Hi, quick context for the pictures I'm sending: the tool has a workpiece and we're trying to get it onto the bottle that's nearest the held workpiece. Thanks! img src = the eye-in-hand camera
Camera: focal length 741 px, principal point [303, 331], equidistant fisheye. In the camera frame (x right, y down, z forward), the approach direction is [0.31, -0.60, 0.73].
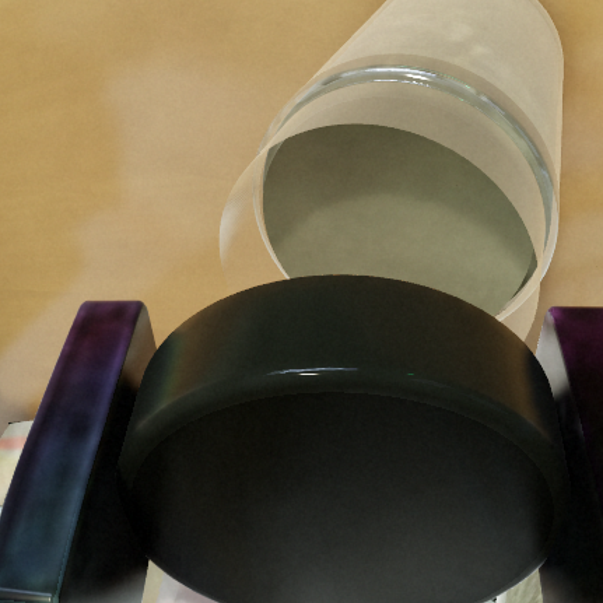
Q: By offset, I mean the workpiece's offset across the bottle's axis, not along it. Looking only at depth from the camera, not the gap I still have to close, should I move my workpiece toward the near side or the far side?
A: Toward the near side.
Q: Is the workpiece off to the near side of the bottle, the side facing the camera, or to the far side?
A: far
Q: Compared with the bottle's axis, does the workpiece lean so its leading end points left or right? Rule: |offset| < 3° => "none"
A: left
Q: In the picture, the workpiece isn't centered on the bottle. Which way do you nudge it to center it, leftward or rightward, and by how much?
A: Leftward, 4.0 mm
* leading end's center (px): [345, 438]
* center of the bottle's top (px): [394, 228]
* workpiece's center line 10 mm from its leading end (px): [341, 516]
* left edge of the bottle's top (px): [264, 178]
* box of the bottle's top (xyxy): [263, 98, 532, 338]
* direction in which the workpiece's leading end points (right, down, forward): [0.07, -0.67, 0.74]
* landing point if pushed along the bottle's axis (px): [404, 283]
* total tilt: 14°
